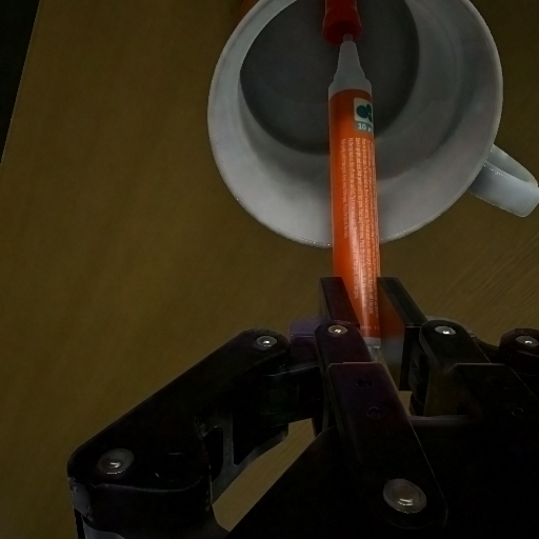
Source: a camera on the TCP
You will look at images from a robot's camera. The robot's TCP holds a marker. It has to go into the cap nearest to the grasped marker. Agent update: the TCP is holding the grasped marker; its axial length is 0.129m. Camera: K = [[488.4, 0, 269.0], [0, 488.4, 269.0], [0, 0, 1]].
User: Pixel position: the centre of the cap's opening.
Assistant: (341, 32)

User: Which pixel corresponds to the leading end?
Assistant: (347, 35)

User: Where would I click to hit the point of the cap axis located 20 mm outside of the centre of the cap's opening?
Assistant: (343, 76)

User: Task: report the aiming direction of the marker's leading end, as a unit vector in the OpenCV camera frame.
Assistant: [0.01, -0.97, 0.25]

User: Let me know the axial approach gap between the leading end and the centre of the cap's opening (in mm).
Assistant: 0.1

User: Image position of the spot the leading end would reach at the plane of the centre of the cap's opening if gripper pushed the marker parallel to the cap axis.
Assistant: (347, 34)

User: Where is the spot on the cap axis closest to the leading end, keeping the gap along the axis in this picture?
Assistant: (341, 32)

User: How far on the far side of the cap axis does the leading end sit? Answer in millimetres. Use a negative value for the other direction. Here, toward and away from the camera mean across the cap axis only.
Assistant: 1.7

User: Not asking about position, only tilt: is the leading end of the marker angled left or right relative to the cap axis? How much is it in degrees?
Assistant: 0°
